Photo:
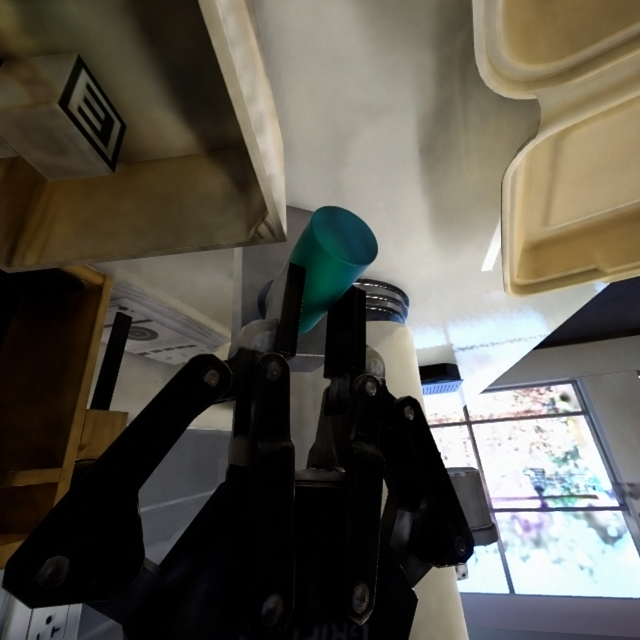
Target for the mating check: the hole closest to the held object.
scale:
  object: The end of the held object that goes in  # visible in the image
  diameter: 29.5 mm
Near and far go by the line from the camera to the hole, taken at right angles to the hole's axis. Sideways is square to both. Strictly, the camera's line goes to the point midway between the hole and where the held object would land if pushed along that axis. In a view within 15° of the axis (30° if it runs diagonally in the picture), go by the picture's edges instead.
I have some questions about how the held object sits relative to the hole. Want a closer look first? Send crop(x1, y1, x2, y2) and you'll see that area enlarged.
crop(210, 170, 410, 370)
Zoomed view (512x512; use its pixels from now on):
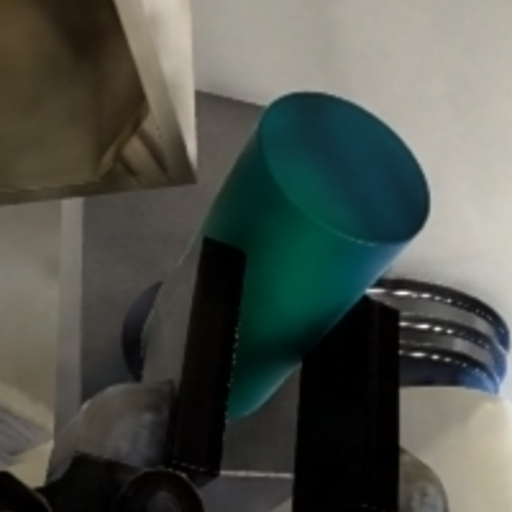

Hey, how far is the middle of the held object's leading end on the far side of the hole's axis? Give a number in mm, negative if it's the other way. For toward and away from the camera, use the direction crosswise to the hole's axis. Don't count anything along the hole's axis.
-5

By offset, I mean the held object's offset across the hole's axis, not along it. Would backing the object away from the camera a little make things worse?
No

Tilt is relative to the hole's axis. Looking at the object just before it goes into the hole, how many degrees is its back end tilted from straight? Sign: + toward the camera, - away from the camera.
-6.0°

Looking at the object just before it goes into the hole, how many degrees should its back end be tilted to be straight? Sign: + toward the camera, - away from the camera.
+6.0°
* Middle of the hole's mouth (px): (201, 347)
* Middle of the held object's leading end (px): (209, 356)
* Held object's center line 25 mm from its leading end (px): (257, 289)
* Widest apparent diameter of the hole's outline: 162 px
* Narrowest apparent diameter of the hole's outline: 137 px
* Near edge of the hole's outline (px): (158, 405)
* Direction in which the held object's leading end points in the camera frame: [-0.42, 0.46, 0.78]
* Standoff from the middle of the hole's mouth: 8 mm
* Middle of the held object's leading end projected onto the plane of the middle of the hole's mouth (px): (198, 371)
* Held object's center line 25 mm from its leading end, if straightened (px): (252, 298)
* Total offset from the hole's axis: 6 mm
